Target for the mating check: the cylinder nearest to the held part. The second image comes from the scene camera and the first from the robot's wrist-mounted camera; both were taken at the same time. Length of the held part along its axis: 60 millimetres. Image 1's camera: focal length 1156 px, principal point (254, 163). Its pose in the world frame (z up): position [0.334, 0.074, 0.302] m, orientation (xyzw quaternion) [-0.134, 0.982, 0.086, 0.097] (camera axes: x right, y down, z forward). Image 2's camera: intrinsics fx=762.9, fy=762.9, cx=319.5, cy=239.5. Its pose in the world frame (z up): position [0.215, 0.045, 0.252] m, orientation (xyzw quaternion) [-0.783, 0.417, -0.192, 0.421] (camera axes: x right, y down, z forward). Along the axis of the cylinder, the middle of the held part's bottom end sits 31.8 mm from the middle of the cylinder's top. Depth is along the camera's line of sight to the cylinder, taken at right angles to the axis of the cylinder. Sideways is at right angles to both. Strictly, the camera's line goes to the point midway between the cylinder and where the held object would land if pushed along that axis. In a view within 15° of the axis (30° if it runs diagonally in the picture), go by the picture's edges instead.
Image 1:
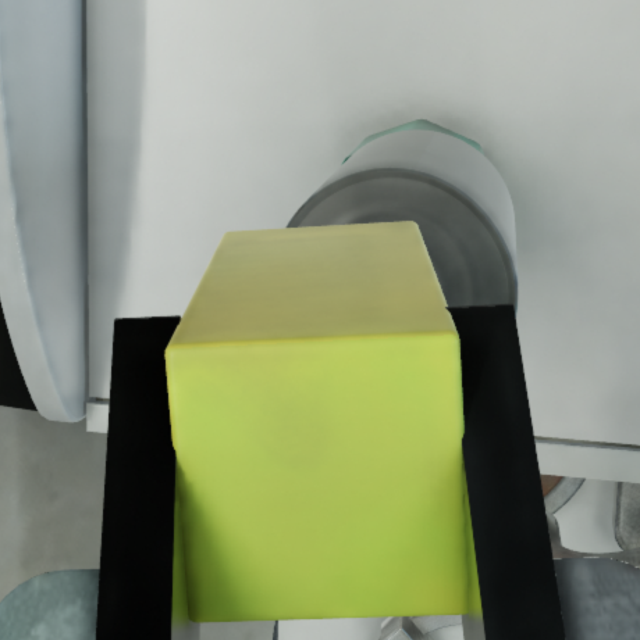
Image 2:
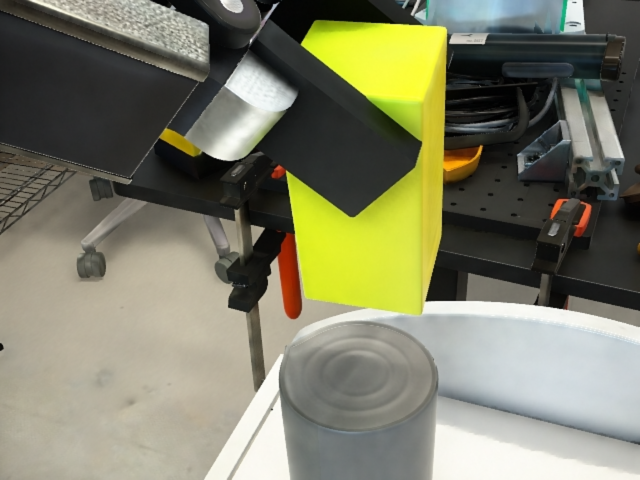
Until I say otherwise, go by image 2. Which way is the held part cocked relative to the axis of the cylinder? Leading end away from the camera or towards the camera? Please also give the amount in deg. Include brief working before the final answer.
If it were straight, the held part would be seen about 53° from end-on
It's seen about 45° from end-on
Its rear end leans 53 - 45 = 8° towards the camera, so its leading end points away from the camera
Answer: away, 8°

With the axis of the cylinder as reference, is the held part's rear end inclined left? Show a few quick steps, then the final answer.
Leading end at (375, 267)
50 mm back along its center line: (365, 99)
If it were straight, that would be at (373, 83)
The difference has a component of 7.9 px left
At about 4.68 px/mm, that's 7.9 / 4.68 = 1.7 mm
Its rear end leans asin(1.7 / 50) = 2° that way, so its leading end points right
Answer: yes

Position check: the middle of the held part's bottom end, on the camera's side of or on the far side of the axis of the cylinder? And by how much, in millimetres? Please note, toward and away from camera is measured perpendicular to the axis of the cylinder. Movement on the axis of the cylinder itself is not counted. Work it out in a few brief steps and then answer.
Image 2: leading end at (375, 267), cylinder at (355, 370)
Image 1: leading end at (325, 320), cylinder at (389, 294)
Let g be the gap along the axis, d the offset away from image 2's camera, and s the offset to the right in image 2
s ≈ 5.7 mm
In image 2 it looks 26.0 mm out along the axis: 0.71 g + 0.7 d - 0.01 s = 26.0
In image 1 it looks -7.4 mm across the axis (right is positive): -0.78 d - 0.62 s = -7.4
Solving: g = 31.8 mm, d = 5.0 mm
Answer: far side, 5.0 mm

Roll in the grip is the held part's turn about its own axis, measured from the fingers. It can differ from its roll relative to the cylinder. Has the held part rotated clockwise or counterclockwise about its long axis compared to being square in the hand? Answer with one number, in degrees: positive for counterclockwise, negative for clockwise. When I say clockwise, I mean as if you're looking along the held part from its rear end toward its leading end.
0

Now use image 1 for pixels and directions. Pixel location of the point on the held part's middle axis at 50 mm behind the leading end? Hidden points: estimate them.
(321, 444)

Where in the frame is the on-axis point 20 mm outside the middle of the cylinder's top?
(377, 325)

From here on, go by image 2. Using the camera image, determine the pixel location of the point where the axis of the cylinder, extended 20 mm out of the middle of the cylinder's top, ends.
(353, 315)

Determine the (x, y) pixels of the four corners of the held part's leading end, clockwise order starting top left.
(334, 222), (441, 236), (421, 317), (303, 299)

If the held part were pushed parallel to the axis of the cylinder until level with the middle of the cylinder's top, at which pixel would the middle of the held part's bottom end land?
(375, 358)

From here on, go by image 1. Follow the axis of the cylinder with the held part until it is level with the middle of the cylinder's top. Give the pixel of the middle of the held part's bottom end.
(353, 271)

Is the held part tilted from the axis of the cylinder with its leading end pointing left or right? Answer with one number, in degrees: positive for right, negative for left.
-7
